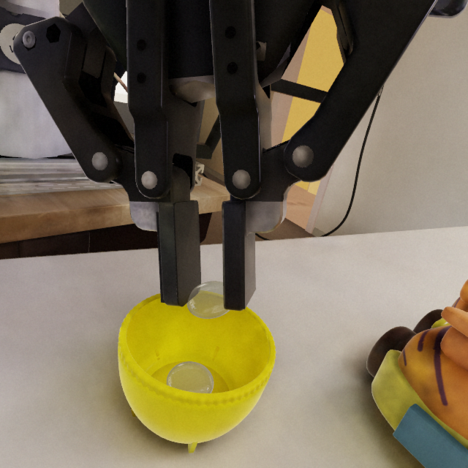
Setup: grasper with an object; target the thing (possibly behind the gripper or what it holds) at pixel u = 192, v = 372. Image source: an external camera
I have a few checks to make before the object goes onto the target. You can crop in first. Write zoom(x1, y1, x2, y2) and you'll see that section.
zoom(150, 270, 300, 420)
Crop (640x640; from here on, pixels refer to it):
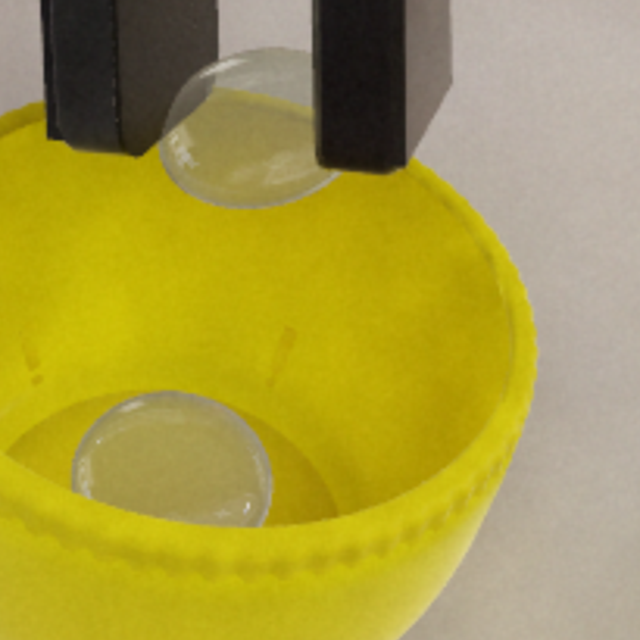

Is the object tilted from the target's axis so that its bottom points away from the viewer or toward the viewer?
Away

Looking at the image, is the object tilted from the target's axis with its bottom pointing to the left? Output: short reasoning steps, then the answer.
Bottom at [264, 149]
10 mm back along its center line: [254, 55]
If it were straight, that would be at [284, 55]
The difference has a component of 29.9 px to the left
At about 11.39 px/mm, that's 29.9 / 11.39 = 2.6 mm
Its rear end leans asin(2.6 / 10) = 15° that way, so its bottom points to the right
Final answer: No

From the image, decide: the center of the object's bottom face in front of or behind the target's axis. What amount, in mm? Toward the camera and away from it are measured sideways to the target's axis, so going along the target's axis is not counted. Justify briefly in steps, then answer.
Bottom at [264, 149], target at [180, 439]
Gap along the axis ≈ 32.9 mm
Pushed straight on, it lands at [207, 420]
Its miss has a component of 23.6 px away from the viewer
Scale that way ≈ 7.96 px/mm
Offset = 23.6 / 7.96 = 3.0 mm
Final answer: 3.0 mm behind

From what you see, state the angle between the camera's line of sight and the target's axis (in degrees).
44
